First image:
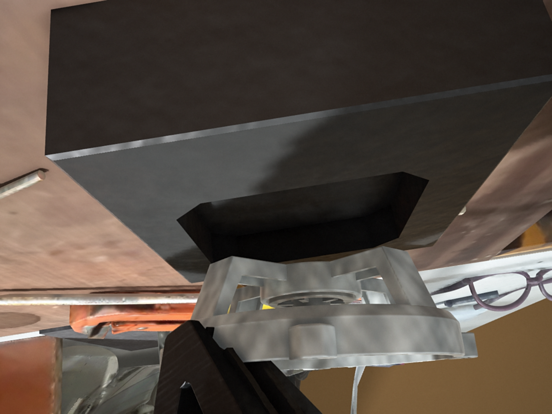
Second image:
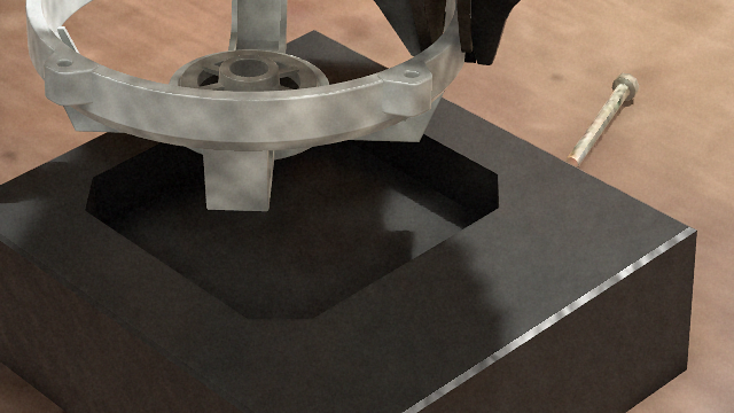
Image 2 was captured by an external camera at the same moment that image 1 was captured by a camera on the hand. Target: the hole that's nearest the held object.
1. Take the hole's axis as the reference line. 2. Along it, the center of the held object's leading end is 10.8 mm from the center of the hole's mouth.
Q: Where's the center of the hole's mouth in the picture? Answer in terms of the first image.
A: (304, 230)
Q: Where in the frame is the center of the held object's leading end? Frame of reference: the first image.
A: (309, 273)
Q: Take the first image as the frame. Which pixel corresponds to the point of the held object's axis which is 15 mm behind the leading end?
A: (312, 319)
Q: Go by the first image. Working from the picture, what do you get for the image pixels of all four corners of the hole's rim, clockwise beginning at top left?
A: (167, 208), (436, 166), (395, 244), (218, 271)
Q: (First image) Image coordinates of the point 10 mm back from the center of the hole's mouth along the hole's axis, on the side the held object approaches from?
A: (309, 260)
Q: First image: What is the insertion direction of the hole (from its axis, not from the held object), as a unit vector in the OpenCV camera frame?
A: [-0.14, -0.92, 0.36]
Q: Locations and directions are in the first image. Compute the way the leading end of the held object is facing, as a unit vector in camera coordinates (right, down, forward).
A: [-0.04, -0.94, 0.34]
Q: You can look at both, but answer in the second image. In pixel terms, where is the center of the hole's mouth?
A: (292, 192)
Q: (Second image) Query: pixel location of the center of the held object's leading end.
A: (249, 123)
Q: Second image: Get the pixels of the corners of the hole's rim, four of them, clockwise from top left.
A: (59, 194), (305, 69), (527, 190), (278, 339)
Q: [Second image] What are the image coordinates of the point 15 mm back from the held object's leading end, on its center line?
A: (249, 58)
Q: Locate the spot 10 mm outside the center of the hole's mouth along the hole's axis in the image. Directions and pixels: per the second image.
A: (290, 151)
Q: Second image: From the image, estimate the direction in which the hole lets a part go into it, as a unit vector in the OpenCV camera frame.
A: [0.03, 0.82, 0.57]
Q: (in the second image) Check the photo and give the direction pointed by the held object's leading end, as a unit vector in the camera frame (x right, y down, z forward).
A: [-0.03, 0.86, 0.51]
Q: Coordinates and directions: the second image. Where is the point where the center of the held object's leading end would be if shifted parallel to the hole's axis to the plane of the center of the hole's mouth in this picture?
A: (252, 166)
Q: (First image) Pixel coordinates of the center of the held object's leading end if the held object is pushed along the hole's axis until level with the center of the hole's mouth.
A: (304, 242)
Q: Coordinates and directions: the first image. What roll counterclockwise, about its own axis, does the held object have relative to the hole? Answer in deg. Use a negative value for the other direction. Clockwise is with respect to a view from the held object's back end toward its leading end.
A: +1
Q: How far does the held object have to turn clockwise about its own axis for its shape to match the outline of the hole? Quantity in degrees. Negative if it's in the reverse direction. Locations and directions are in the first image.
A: +1
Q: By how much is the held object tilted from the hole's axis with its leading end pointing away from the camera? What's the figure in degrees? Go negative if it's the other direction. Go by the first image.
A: -1
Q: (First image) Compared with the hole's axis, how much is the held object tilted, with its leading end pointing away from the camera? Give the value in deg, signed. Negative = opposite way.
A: -1
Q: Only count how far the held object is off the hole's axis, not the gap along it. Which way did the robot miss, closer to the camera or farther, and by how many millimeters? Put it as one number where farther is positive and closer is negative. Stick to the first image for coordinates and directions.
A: +13.2 mm
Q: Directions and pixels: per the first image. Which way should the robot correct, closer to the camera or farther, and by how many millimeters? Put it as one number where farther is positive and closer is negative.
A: -13.2 mm
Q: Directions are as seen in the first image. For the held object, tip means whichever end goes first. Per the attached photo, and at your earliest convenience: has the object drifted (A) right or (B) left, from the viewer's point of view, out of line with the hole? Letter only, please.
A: B
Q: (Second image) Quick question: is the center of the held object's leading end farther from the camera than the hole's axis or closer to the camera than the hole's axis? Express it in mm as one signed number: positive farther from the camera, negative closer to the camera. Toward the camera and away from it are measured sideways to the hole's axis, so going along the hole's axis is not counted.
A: +10.4
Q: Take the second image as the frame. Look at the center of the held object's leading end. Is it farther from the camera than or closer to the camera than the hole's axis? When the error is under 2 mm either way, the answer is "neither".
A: farther
